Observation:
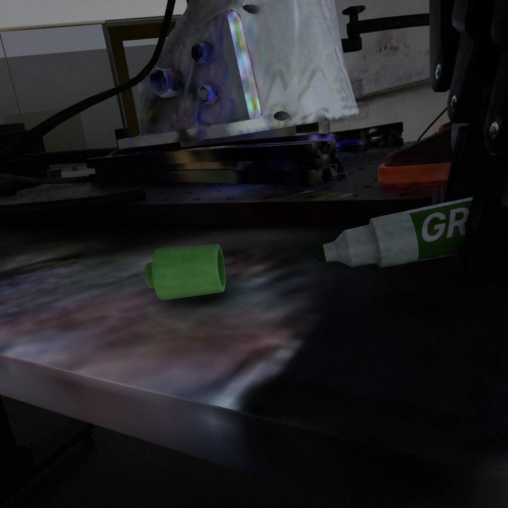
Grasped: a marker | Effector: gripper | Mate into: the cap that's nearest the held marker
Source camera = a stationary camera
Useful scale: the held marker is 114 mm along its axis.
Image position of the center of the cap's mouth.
[221, 267]

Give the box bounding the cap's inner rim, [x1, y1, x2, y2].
[217, 249, 224, 286]

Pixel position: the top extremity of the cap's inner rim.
[219, 249]

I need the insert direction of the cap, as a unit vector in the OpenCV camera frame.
[-0.99, 0.11, 0.09]

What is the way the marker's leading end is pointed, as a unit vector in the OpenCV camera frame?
[-0.97, 0.20, 0.15]

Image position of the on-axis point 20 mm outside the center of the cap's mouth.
[277, 262]

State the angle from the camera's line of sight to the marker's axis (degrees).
88.8

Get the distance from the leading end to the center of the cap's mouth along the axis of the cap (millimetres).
32.0

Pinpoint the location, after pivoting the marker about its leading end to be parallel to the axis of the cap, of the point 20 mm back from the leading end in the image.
[370, 248]

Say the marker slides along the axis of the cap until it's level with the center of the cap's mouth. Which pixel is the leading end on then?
[220, 263]

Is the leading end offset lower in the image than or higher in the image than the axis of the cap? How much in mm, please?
1.5 mm higher

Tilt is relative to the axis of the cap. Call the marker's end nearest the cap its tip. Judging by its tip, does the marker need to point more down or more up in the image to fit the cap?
up

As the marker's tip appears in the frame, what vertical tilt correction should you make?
Tip tilted up
